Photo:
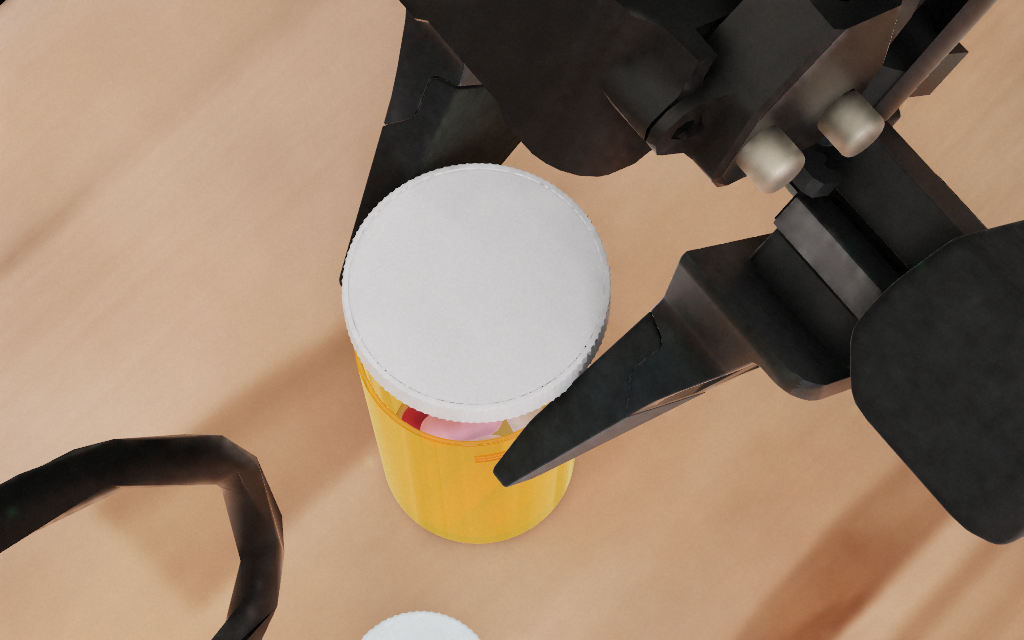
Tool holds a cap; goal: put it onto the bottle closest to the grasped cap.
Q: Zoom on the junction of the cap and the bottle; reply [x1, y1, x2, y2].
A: [250, 70, 770, 590]
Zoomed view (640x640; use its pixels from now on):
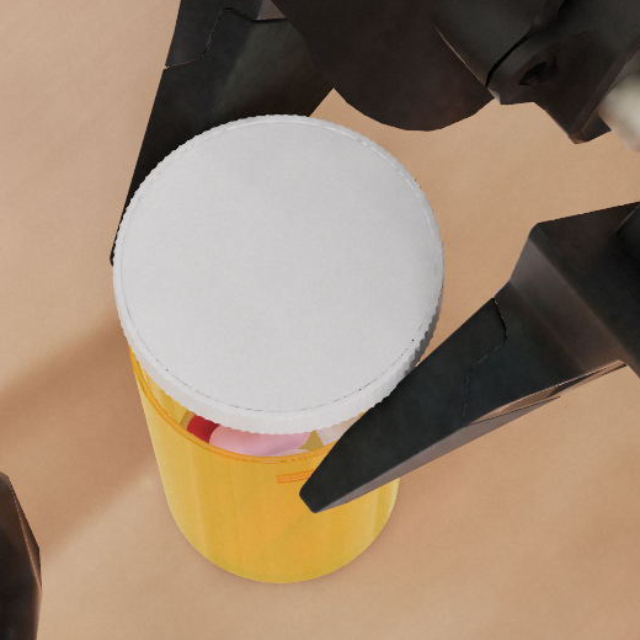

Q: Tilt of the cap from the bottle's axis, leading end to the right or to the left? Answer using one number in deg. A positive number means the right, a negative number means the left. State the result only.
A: 0.4

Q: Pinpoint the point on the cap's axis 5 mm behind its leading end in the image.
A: (278, 266)

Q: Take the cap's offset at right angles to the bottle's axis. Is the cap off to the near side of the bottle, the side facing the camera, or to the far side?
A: far

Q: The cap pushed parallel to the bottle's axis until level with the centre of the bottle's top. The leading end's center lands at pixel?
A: (282, 321)

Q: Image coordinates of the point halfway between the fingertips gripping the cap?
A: (232, 383)

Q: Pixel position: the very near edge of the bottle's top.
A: (280, 463)

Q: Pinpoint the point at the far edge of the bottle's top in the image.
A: (261, 195)

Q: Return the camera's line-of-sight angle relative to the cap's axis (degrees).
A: 22.5

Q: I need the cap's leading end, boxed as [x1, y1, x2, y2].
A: [116, 131, 444, 435]

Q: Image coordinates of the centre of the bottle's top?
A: (270, 326)
